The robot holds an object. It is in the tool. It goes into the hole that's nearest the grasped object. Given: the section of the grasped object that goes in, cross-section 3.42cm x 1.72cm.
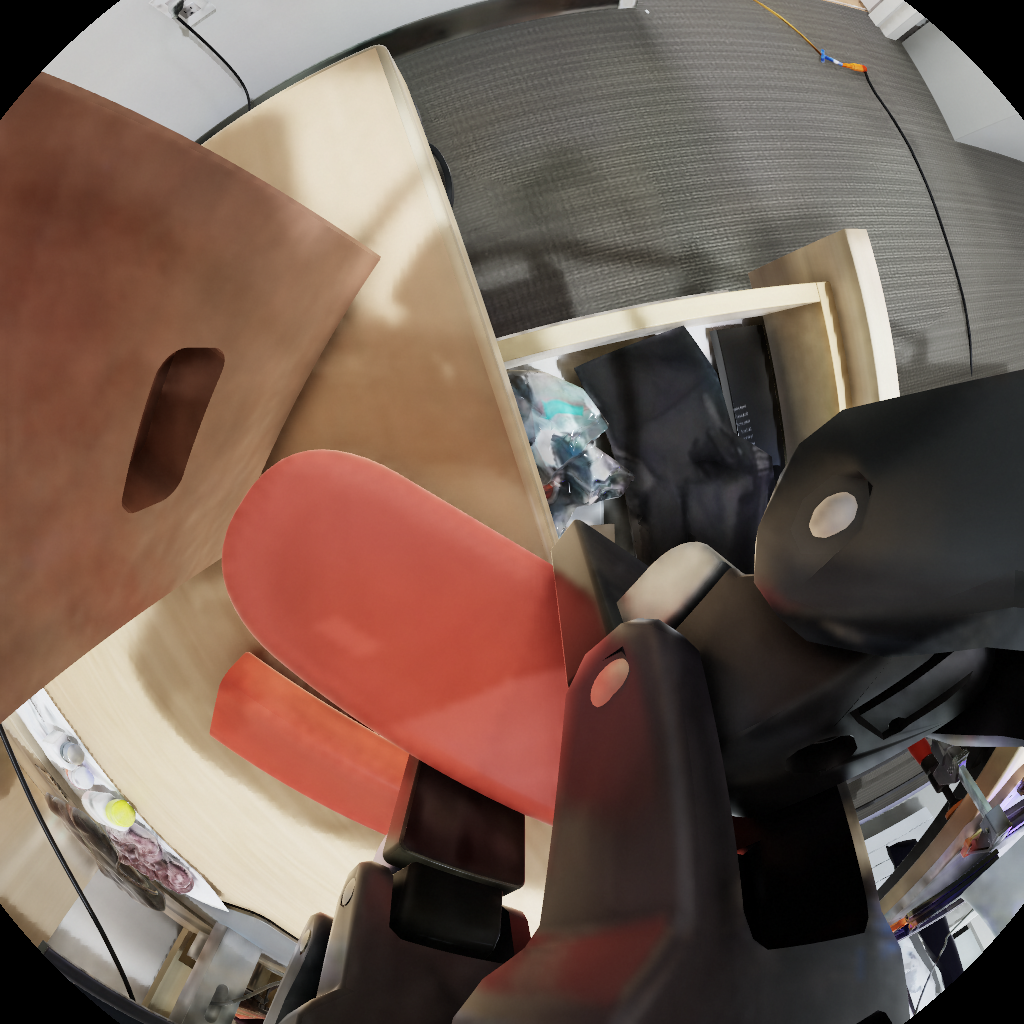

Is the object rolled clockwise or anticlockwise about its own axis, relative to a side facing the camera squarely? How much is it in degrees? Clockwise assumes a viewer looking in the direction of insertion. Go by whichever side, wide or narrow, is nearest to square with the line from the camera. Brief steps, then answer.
Across its leading end, its midline runs from [227, 549] to [285, 458]
Square to the camera, that would run from [224, 549] to [287, 460]
So it's rolled about 8° anticlockwise
So: anticlockwise, 8°
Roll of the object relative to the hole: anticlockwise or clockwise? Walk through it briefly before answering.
Across its leading end, its midline runs from [227, 549] to [285, 458]
Matched to the hole, that would run from [239, 545] to [274, 458]
So it's rolled about 26° clockwise
So: clockwise
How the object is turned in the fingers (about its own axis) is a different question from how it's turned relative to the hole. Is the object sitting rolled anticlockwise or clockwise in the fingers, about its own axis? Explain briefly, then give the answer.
Across its leading end, its midline runs from [227, 549] to [285, 458]
Square in the fingers, that would run from [238, 545] to [275, 458]
So it's rolled about 25° clockwise
So: clockwise
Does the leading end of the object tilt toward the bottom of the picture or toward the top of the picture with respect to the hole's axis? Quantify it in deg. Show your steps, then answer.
Leading end at [254, 504]
50 mm back along its center line: [502, 671]
If it were straight, that would be at [500, 675]
The difference has a component of 4.4 px toward the top of the picture
At about 5.86 px/mm, that's 4.4 / 5.86 = 0.8 mm
Its tail end leans asin(0.8 / 50) = 1° that way, so its leading end points toward the bottom of the picture
So: down, 1°
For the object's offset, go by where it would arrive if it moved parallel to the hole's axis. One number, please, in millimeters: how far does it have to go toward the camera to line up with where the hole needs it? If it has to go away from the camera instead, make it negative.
-1.6 mm
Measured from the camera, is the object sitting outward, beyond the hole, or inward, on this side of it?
Inward
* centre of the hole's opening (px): [169, 433]
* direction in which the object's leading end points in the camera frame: [-0.82, -0.56, -0.13]
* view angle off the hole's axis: 55°
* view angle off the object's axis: 70°
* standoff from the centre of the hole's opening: 24.0 mm
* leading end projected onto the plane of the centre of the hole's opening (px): [167, 428]
